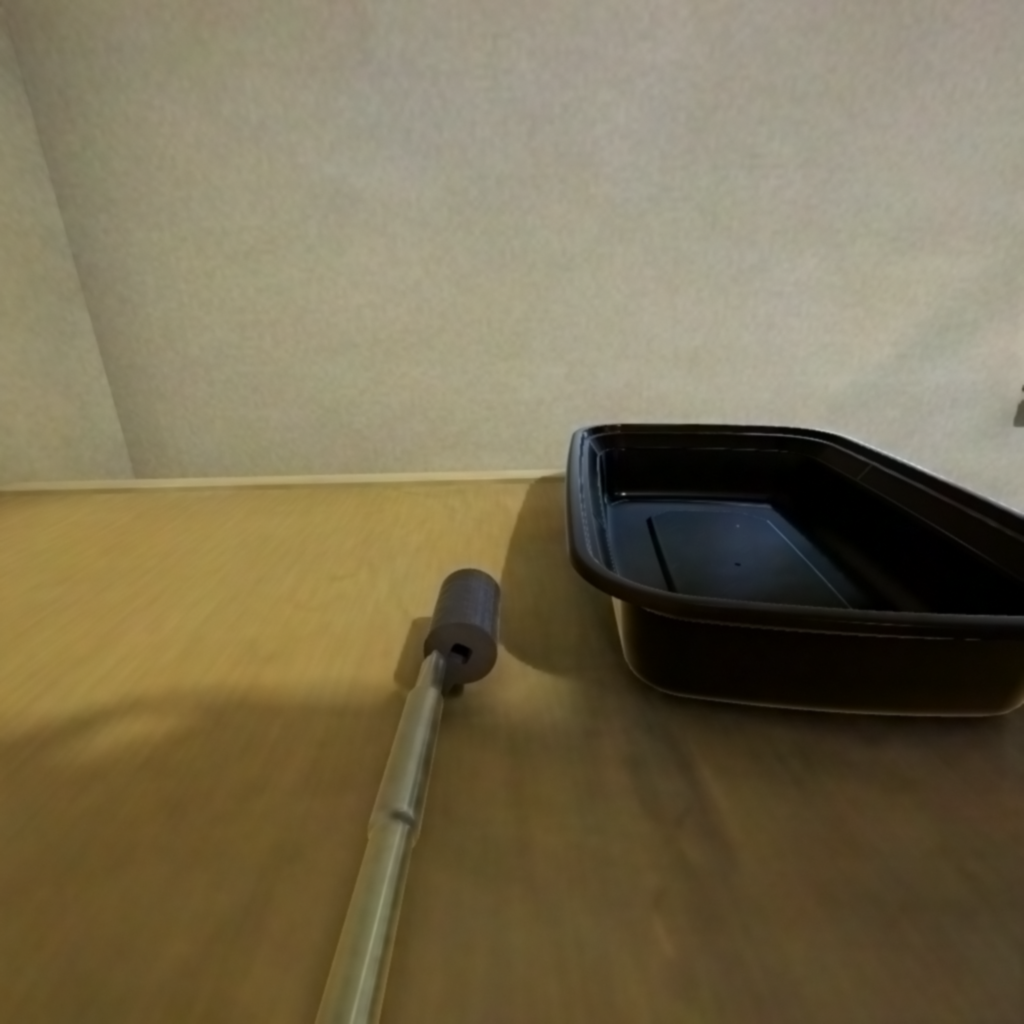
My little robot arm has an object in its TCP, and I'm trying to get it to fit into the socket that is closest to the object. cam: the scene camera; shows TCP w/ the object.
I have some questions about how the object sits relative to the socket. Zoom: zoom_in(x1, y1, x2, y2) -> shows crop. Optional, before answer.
zoom_in(380, 580, 550, 750)
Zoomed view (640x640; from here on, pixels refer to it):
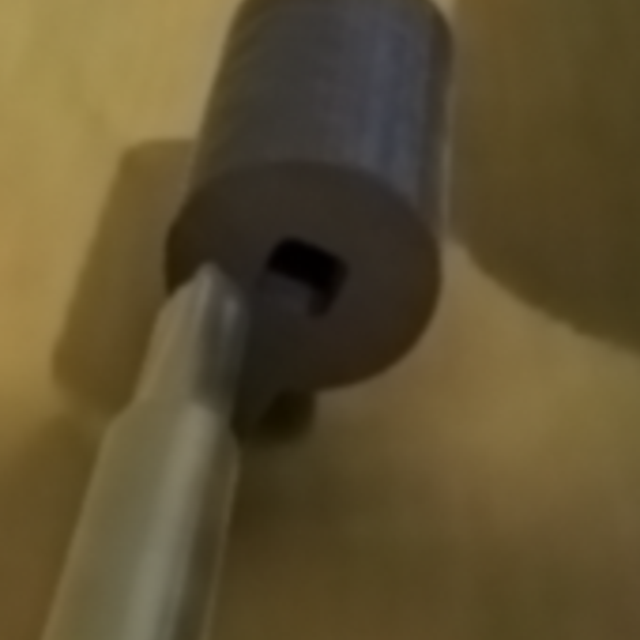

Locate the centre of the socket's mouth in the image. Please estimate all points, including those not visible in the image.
[302, 278]

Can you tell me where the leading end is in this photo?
[214, 274]

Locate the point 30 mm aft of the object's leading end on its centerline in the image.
[149, 541]

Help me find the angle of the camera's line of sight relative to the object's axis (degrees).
28 degrees

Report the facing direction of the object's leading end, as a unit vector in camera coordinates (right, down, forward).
[-0.02, -0.21, 0.98]

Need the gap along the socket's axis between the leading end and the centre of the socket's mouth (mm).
6.7 mm

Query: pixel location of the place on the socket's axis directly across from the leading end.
[292, 337]

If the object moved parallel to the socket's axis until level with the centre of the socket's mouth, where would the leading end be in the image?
[228, 217]

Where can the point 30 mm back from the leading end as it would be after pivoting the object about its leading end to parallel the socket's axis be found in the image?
[132, 610]

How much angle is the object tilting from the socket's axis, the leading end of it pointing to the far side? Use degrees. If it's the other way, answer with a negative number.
9

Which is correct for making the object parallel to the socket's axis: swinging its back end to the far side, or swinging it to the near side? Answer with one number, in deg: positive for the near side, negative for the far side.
-9

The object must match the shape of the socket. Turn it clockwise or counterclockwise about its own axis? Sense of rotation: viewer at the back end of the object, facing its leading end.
counterclockwise

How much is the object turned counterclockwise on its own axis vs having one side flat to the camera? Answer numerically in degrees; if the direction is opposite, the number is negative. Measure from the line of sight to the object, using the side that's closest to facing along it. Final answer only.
-29

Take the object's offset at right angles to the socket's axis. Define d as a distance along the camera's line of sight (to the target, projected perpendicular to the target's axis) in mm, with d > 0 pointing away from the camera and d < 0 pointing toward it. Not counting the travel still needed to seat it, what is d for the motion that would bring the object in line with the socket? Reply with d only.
3.9

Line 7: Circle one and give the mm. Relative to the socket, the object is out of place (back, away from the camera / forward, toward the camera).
Forward, toward the camera, 3.9 mm

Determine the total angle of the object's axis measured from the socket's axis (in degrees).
9 degrees
